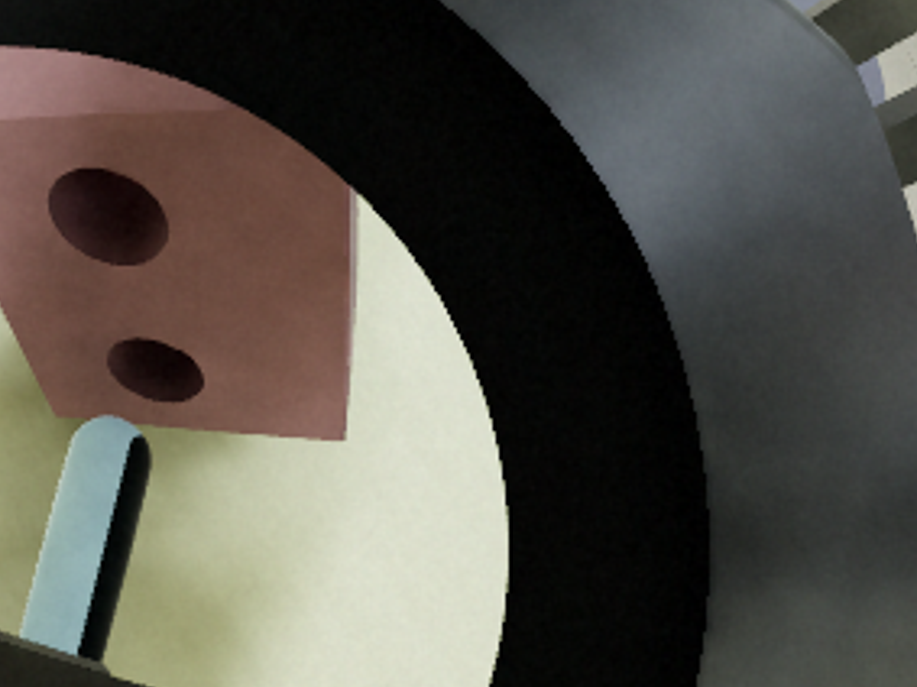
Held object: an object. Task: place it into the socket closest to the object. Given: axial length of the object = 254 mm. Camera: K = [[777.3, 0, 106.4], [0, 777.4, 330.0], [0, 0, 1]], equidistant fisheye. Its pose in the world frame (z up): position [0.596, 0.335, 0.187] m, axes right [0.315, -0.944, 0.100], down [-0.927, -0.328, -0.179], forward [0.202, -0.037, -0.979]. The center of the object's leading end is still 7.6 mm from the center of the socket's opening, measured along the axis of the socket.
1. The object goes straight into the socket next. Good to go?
No. Tilt the object's back end 9° away from the camera, pivoting on its leading end. Shift the object 3.5 mm right and 7.5 mm towards the camera. Then guide it straight in.
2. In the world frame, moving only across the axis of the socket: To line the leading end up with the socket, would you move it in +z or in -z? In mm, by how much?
+z, 7.2 mm
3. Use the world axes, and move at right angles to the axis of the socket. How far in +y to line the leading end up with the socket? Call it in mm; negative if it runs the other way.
-2.6
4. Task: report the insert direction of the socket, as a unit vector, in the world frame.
[0.92, 0.00, -0.40]
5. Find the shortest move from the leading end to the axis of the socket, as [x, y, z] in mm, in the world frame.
[3.1, -2.6, 7.2]
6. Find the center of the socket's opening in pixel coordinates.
(154, 372)
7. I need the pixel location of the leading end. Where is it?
(117, 427)
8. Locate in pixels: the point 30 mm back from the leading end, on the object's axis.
(73, 585)
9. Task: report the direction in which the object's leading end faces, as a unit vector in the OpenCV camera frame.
[0.22, -0.68, 0.69]
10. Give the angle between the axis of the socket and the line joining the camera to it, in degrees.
57°
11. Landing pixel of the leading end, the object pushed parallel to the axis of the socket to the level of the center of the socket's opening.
(128, 389)
